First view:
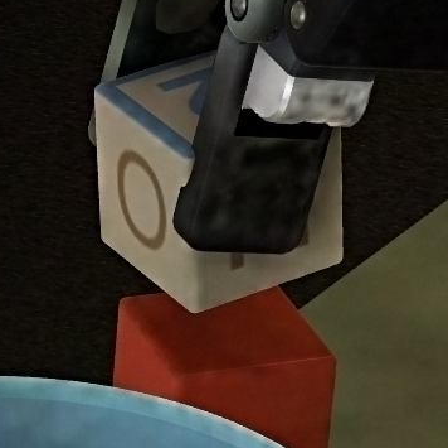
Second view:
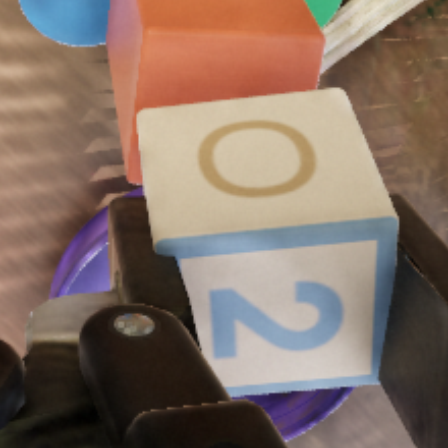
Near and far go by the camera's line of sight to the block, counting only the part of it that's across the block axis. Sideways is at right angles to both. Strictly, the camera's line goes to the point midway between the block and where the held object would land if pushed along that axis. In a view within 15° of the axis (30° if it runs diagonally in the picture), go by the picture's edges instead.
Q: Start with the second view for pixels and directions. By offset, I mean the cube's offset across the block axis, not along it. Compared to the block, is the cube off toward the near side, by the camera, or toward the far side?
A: Toward the far side, 2.9 mm.
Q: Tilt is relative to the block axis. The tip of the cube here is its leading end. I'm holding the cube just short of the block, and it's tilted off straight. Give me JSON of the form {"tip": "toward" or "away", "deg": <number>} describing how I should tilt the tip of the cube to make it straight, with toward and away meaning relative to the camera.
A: {"tip": "away", "deg": 6}
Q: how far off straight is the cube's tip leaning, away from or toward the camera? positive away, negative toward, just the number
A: -6°
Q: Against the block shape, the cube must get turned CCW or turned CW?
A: CW
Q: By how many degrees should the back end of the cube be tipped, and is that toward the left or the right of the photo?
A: 2°, toward the right.
